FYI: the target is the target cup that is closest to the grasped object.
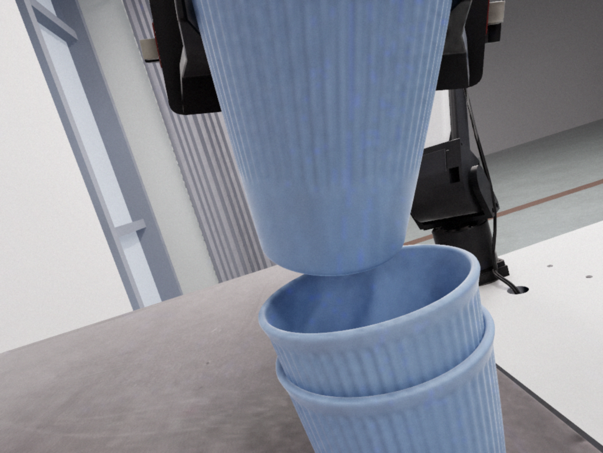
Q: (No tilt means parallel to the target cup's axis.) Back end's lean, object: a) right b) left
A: a
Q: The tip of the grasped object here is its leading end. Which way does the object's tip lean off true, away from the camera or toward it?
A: Away
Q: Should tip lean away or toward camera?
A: toward
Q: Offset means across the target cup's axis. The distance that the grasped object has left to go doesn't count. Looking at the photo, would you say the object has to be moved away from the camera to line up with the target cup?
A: No
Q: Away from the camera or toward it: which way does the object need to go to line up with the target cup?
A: toward
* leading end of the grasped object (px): [331, 238]
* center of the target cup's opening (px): [361, 281]
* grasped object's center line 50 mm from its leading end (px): [325, 107]
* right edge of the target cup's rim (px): [463, 253]
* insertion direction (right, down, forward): [0.29, 0.95, 0.14]
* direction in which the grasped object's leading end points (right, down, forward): [0.07, 0.90, 0.44]
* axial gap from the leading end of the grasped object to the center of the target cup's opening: 17.6 mm
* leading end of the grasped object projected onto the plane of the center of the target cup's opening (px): [343, 279]
